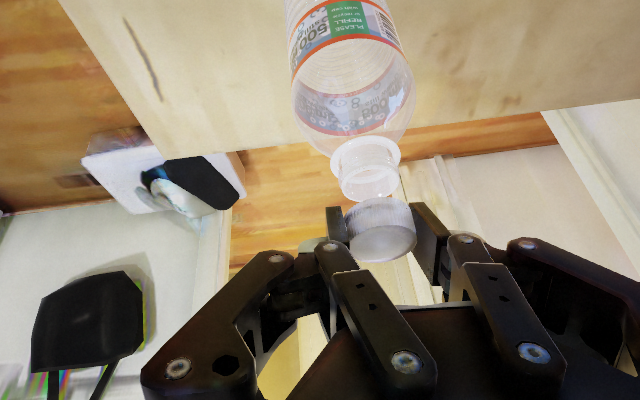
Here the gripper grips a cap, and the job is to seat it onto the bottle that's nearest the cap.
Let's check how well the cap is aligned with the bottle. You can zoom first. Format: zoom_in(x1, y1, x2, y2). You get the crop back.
zoom_in(310, 150, 430, 270)
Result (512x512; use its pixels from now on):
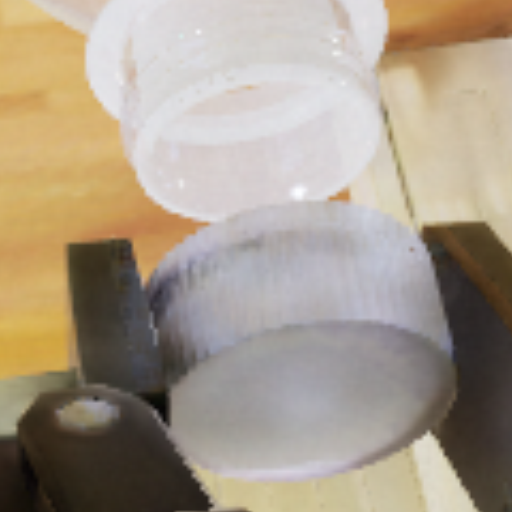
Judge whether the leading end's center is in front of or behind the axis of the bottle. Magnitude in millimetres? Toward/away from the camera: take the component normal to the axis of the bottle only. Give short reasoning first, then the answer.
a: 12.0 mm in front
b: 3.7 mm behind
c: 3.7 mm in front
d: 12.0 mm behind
Leading end at (284, 290), bottle at (257, 153)
Gap along the axis ≈ 9.3 mm
Pushed straight on, it lands at (269, 217)
Its miss has a component of 65.3 px away from the viewer
Scale that way ≈ 5.44 px/mm
Offset = 65.3 / 5.44 = 12.0 mm
So: d
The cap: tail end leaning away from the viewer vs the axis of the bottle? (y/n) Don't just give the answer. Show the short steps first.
If it were straight, the cap would be seen about 59° from end-on
It's seen about 54° from end-on
Its tail end leans 59 - 54 = 5° toward the viewer, so its leading end points away from the viewer
So: no
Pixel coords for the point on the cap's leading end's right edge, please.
(431, 262)
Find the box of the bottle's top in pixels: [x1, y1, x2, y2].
[134, 74, 381, 223]
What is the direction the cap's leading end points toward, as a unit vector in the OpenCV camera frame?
[-0.07, -0.77, 0.64]
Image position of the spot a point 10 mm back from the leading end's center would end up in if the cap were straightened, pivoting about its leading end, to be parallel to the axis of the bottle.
(301, 374)
